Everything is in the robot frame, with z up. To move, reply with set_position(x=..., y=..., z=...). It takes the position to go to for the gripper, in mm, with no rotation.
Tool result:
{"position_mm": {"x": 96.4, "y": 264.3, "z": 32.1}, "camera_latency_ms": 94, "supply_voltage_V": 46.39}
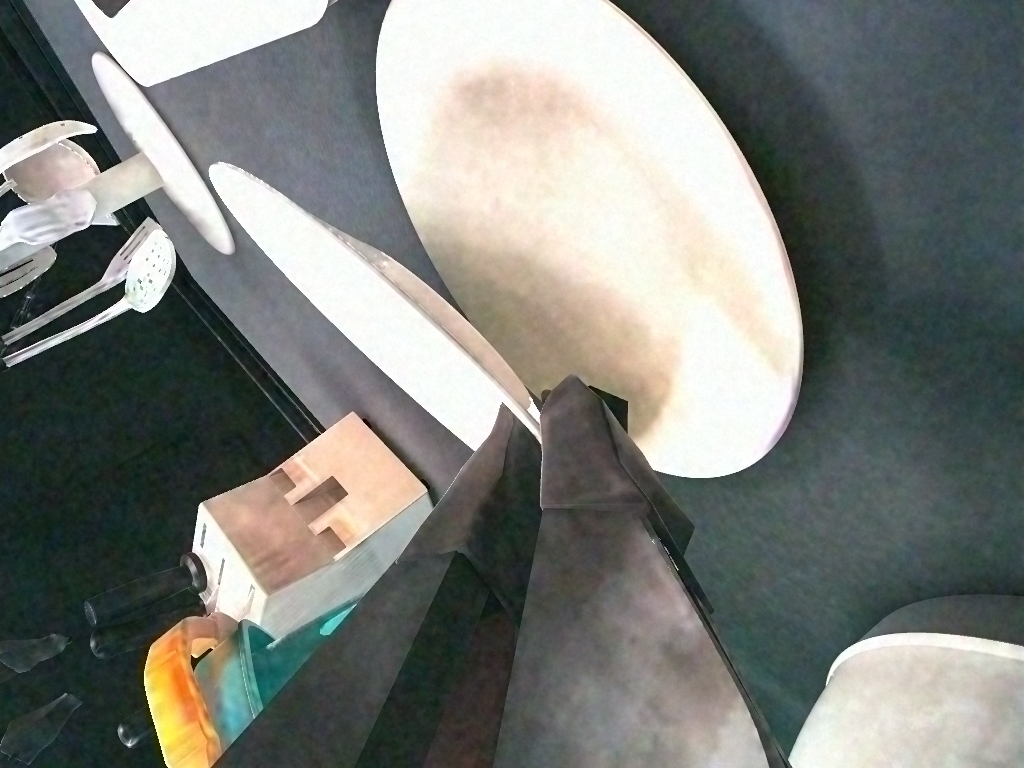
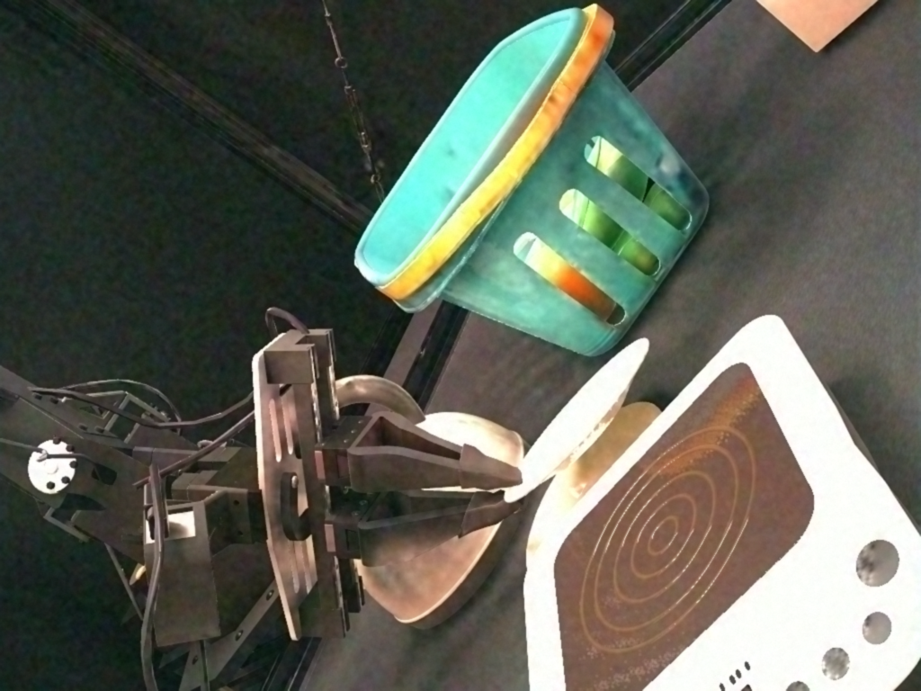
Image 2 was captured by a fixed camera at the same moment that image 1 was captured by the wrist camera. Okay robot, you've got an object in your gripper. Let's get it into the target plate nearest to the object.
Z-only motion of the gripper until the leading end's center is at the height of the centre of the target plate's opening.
set_position(x=96.4, y=264.3, z=15.5)

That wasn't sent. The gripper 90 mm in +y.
set_position(x=96.4, y=354.3, z=32.1)
